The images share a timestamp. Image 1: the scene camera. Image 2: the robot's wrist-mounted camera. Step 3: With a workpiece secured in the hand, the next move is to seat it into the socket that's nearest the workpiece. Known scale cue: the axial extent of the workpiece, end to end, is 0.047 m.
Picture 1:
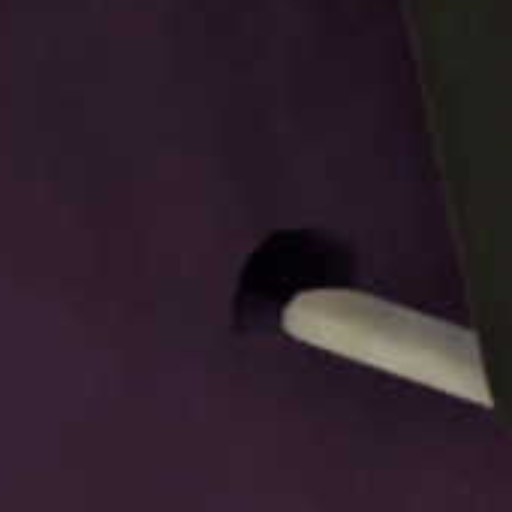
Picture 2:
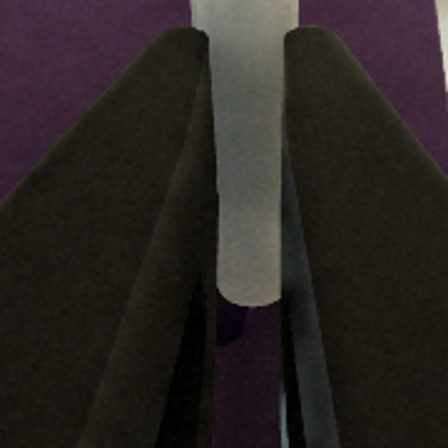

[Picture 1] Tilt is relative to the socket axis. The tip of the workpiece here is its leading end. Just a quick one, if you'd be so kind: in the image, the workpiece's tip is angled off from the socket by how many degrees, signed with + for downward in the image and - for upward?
-3°
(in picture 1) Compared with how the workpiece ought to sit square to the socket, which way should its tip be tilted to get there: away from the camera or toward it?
Away from the camera
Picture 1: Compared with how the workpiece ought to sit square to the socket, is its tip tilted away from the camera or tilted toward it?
Toward it
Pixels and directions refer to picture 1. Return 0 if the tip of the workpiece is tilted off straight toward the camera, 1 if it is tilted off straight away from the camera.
0
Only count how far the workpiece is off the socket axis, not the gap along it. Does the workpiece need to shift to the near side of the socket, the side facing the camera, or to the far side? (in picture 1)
far
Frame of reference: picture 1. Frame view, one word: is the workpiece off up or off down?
down
